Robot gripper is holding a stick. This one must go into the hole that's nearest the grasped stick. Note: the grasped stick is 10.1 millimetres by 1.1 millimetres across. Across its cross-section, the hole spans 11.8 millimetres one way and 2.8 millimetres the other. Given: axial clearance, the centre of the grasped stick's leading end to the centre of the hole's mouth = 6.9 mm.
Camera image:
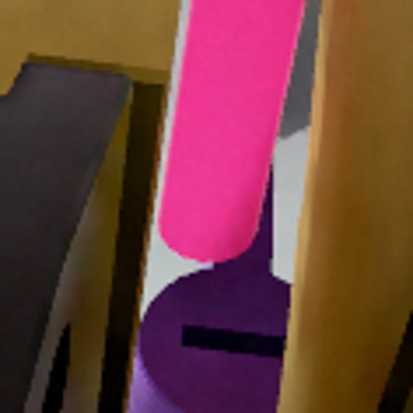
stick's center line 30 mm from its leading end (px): (243, 25)
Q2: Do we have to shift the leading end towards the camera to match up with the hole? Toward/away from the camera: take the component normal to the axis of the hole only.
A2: yes
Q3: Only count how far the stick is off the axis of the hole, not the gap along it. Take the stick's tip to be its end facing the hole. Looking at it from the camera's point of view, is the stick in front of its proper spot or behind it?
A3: behind
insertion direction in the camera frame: [-0.19, 0.80, 0.57]
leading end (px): (201, 258)
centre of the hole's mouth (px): (237, 342)
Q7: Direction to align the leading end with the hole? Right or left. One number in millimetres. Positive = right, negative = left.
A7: +5.5
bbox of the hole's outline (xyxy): [180, 324, 293, 359]
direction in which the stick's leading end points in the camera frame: [-0.18, 0.82, 0.54]
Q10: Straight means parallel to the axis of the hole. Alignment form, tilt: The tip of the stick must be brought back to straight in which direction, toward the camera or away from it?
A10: The tip must be brought back 2° away from the camera.
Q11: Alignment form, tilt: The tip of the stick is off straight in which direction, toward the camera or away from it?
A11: The tip is off straight by 2° toward the camera.
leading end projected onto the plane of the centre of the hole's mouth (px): (192, 302)
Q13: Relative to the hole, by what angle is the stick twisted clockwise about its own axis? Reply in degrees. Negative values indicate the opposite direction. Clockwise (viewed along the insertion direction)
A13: 0
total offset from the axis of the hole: 6.8 mm
